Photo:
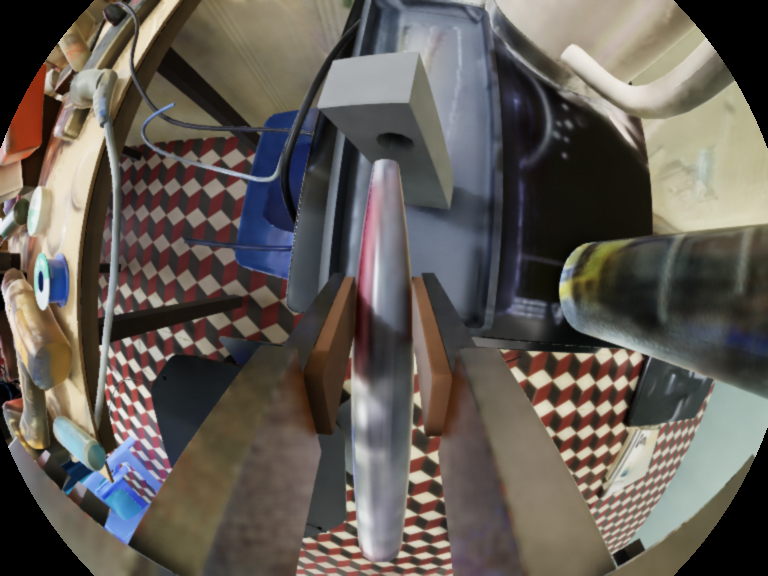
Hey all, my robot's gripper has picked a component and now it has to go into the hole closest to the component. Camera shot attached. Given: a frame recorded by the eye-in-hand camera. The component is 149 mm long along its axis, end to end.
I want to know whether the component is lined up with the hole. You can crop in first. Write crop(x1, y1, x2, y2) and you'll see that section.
crop(250, 80, 480, 310)
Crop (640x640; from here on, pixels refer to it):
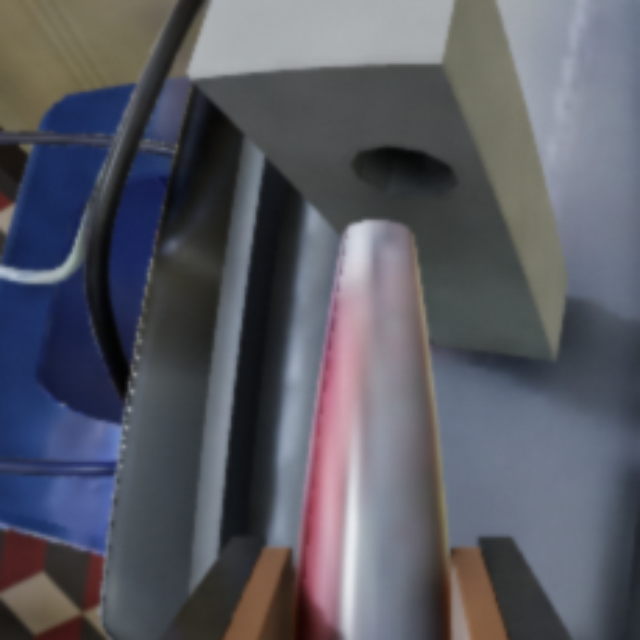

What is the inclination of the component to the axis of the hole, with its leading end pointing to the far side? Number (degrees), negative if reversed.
3

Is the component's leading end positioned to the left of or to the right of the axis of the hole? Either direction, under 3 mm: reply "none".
none

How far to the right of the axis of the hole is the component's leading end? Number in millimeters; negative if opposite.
-1.5

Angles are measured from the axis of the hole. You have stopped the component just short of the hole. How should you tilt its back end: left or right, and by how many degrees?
Left, 9°

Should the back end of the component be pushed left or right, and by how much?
Left, 9°

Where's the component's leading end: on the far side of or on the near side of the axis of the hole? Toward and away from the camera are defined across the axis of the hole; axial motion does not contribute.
far side

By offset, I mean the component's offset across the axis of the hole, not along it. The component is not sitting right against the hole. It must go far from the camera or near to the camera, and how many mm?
Near to the camera, by 2.9 mm.

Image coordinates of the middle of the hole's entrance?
(404, 173)

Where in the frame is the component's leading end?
(378, 234)

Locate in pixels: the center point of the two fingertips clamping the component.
(371, 608)

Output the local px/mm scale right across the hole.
9.1

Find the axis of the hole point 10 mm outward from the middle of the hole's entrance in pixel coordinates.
(388, 254)

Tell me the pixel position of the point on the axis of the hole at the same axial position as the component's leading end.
(393, 228)

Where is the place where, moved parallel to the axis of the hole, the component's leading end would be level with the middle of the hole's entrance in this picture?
(389, 181)

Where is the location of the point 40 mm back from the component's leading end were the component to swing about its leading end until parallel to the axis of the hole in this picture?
(310, 589)
